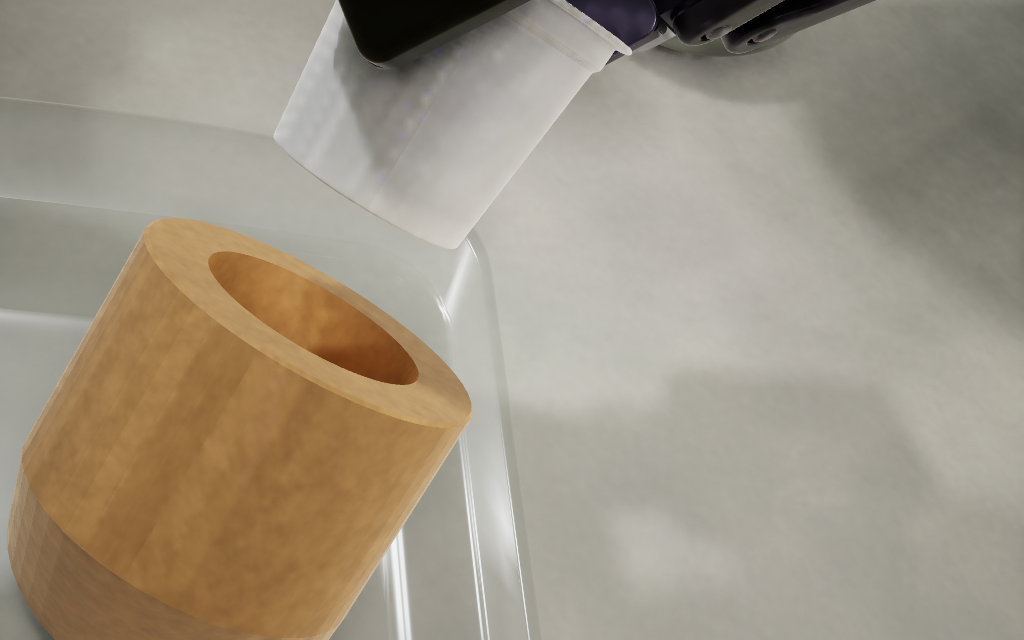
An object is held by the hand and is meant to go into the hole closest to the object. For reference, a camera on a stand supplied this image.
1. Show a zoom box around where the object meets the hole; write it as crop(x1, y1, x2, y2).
crop(100, 0, 590, 490)
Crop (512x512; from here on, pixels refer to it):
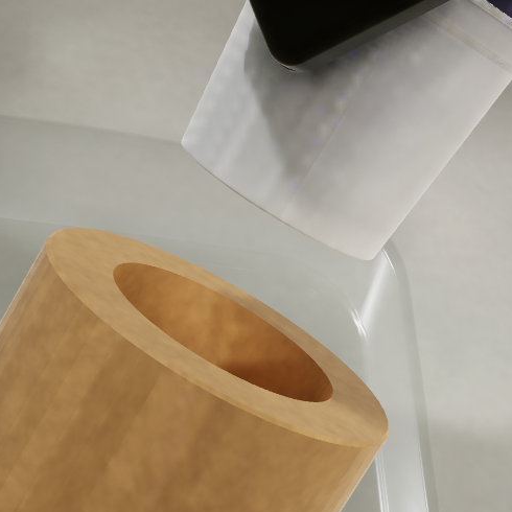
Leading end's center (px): (278, 200)
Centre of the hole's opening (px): (225, 330)
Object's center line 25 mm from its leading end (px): (359, 67)
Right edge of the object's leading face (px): (373, 259)
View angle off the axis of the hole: 75°
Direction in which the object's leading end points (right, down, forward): [-0.53, 0.83, 0.16]
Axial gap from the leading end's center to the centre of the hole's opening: 23 mm
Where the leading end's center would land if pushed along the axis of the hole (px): (207, 319)
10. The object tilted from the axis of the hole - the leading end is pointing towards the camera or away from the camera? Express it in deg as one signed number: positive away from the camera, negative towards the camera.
-1
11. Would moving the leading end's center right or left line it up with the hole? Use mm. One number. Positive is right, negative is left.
4
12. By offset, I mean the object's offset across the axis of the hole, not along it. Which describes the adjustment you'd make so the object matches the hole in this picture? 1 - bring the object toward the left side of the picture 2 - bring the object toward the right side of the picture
2
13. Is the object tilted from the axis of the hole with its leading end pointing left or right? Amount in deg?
Left, 1°
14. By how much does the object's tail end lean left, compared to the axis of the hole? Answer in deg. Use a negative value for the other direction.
-1
